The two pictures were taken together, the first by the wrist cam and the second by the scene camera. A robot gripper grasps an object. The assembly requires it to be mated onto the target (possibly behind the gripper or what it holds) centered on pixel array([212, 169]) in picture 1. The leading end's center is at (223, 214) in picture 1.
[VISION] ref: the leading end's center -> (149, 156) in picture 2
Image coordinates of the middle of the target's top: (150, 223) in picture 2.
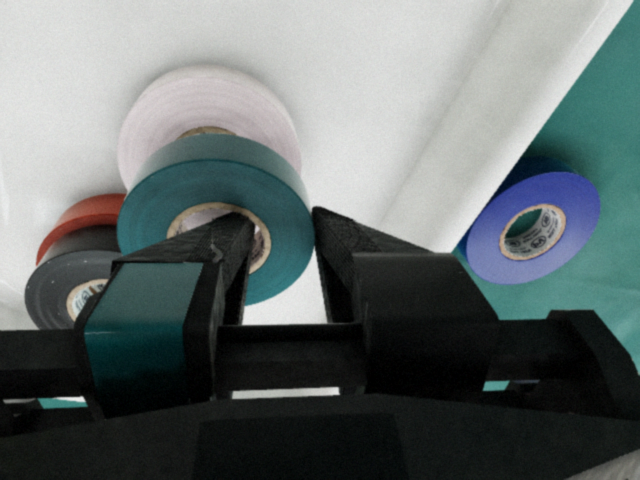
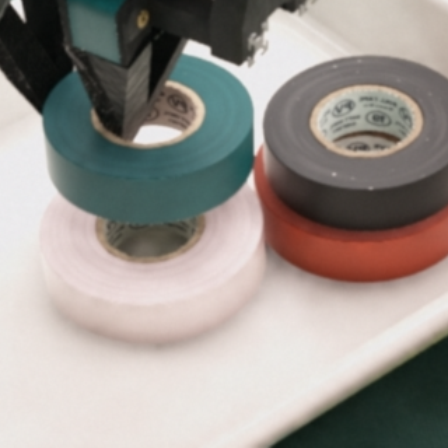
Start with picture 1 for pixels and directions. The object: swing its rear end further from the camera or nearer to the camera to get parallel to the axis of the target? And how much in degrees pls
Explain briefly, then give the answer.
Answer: If it were straight, the object would be seen about 32° from end-on
It's seen about 36° from end-on
Its rear end leans 36 - 32 = 4° further from the camera, so its leading end points nearer to the camera
=> Nearer, 4 degrees
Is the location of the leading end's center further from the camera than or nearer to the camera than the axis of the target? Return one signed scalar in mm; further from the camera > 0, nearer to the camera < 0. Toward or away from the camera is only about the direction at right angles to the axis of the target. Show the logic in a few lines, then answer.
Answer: Picture 1: leading end at (223, 214), target at (212, 169)
Picture 2: leading end at (149, 156), target at (150, 223)
Let g be the gap along the axis, d the offset away from picture 1's camera, and s the offset to the right in picture 1
s ≈ 6.5 mm
In picture 1 it looks 16.9 mm out along the axis: 0.45 g + 0.89 d - 0.03 s = 16.9
In picture 2 it looks 22.2 mm out along the axis: 0.73 g + 0.45 d + 0.52 s = 22.2
Solving: g = 20.3 mm, d = 9.0 mm
=> 9.0
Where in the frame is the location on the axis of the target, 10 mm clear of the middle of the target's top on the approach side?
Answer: (211, 180)
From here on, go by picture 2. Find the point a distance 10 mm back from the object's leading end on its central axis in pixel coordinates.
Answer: (148, 133)
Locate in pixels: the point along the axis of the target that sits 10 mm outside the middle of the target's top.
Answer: (147, 202)
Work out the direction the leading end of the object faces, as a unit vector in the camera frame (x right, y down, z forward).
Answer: [0.08, 0.78, 0.62]
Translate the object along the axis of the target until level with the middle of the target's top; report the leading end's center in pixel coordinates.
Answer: (154, 201)
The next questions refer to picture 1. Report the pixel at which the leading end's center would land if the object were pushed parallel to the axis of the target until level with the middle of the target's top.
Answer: (225, 189)
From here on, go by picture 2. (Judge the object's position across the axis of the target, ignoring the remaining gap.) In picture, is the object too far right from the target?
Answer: Yes
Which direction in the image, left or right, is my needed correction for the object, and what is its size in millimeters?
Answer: Left, 2.5 mm
